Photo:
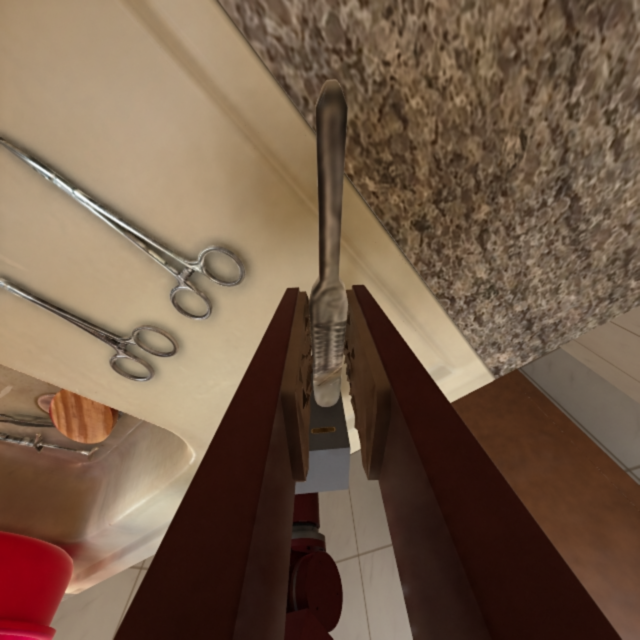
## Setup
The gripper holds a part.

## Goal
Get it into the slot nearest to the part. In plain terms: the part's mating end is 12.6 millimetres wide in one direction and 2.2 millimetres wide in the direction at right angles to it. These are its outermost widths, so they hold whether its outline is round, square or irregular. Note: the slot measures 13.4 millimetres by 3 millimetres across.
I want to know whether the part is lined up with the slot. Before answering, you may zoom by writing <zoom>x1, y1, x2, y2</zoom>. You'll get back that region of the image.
<zoom>280, 330, 390, 440</zoom>
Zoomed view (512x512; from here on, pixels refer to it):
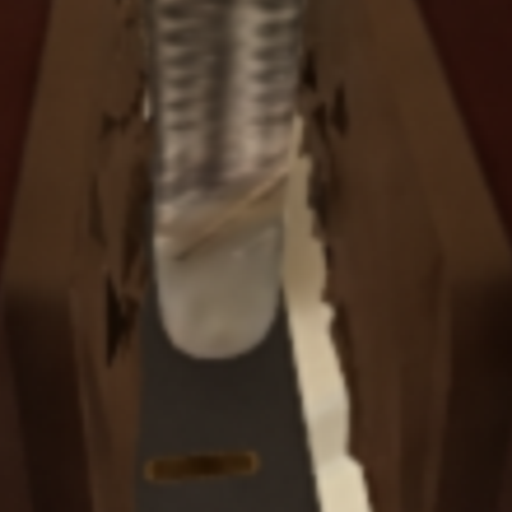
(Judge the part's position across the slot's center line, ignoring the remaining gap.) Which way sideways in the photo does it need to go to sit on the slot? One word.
left
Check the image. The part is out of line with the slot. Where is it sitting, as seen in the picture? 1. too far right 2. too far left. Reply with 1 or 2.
1
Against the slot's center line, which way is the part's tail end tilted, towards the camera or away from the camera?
towards
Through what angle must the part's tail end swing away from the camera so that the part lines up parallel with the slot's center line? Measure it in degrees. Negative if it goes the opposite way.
23
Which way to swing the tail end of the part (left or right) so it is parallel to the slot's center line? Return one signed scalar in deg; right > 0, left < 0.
-1
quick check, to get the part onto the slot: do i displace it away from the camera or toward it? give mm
toward the camera, 3.4 mm
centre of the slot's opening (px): (202,466)
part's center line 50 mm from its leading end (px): (221,207)
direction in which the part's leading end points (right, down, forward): [0.02, 0.55, 0.83]
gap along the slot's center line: 19.0 mm
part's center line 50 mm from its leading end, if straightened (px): (203,35)
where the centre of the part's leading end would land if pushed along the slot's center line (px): (222,440)
